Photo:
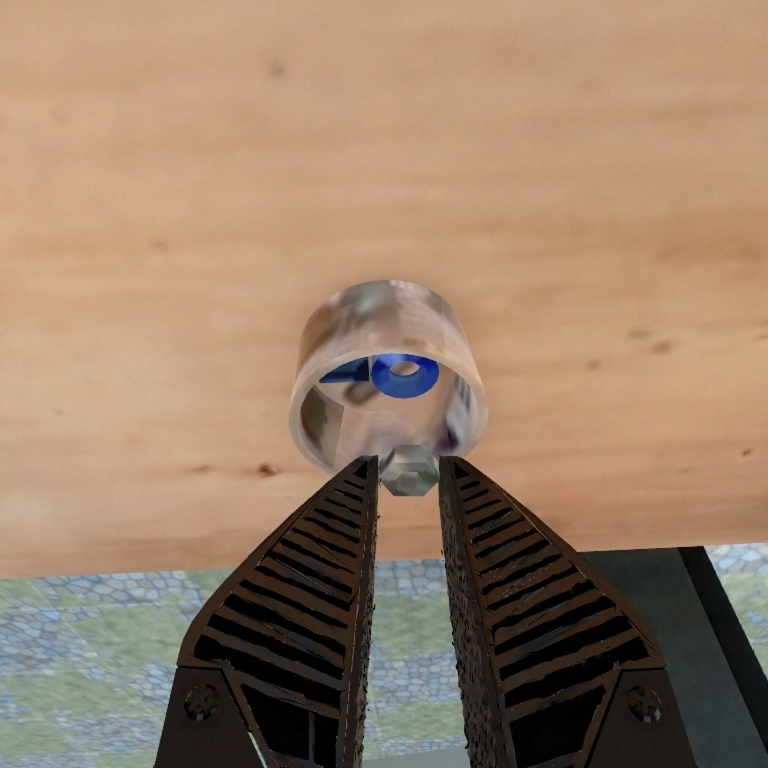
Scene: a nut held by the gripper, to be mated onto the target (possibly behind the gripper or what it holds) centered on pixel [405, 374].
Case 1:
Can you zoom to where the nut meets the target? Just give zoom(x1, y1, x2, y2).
zoom(290, 300, 520, 530)
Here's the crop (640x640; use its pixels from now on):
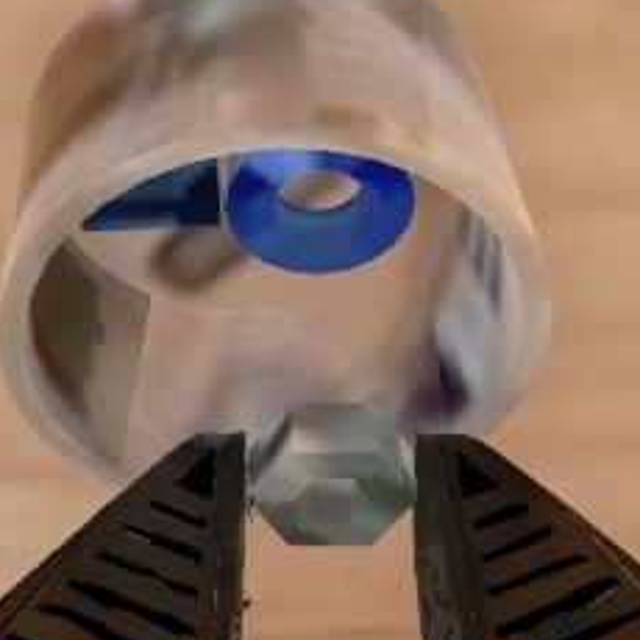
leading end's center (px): (330, 451)
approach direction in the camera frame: [-0.01, -0.67, 0.74]
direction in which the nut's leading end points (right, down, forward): [0.00, -0.66, 0.75]
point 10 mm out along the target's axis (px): (325, 289)
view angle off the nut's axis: 49°
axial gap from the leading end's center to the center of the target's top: 19.1 mm
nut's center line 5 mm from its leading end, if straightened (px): (333, 501)
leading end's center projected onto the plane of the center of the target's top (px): (320, 283)
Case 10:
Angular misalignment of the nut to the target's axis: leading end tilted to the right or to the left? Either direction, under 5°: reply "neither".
neither
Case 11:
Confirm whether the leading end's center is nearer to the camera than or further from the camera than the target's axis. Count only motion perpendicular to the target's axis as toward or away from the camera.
further
